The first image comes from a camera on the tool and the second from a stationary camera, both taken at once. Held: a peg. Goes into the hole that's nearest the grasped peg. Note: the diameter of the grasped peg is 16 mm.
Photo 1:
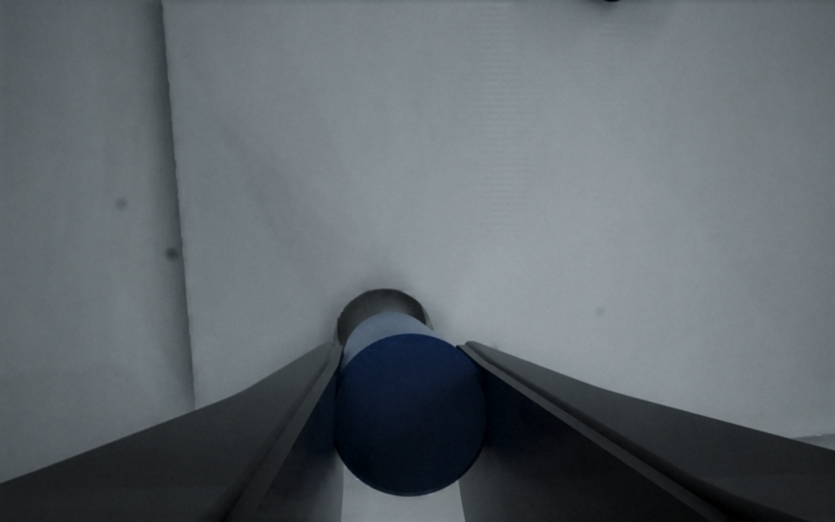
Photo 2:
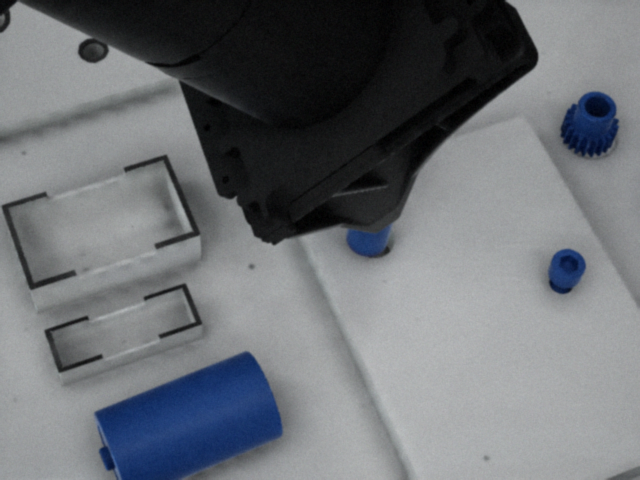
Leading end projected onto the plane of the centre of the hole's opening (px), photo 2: (366, 243)
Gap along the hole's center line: 2.9 mm

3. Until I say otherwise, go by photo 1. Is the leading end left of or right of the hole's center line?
Right

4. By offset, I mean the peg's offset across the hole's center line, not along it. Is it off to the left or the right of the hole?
right

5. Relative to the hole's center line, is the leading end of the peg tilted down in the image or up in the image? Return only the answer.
Down
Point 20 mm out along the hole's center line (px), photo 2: (377, 211)
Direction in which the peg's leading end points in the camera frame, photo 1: [-0.07, 0.03, 1.00]
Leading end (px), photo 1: (391, 359)
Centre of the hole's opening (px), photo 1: (383, 338)
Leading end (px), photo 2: (366, 239)
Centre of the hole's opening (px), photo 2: (372, 238)
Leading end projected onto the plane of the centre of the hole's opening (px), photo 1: (390, 357)
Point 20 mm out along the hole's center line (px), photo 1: (387, 358)
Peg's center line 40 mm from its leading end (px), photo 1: (405, 399)

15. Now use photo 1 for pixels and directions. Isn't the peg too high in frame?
No

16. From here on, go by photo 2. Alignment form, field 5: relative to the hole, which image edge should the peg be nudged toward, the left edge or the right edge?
Right edge

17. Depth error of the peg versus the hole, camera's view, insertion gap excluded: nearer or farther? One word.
nearer

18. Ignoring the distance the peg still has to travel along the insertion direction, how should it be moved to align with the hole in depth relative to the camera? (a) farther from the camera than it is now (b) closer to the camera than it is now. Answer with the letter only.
a
